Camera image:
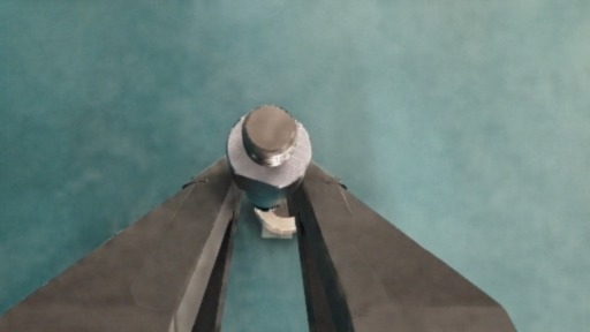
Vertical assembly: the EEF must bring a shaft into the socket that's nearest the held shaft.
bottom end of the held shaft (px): (266, 197)
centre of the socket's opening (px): (286, 198)
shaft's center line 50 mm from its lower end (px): (269, 155)
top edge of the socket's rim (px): (286, 180)
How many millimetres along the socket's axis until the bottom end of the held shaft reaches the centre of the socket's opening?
Can't tell exactly when looking along the axis: probably 0 to 13 mm. A side view would help.
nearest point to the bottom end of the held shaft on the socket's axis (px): (287, 193)
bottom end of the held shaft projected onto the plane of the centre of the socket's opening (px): (266, 202)
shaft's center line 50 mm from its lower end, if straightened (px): (270, 147)
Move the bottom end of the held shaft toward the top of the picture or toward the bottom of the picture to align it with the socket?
up
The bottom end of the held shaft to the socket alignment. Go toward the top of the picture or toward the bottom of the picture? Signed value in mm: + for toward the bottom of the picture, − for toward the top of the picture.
-1.9
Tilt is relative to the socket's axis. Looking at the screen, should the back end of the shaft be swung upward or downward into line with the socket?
upward
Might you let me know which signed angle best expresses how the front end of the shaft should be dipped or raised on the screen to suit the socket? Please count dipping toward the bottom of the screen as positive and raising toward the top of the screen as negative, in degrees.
+2°
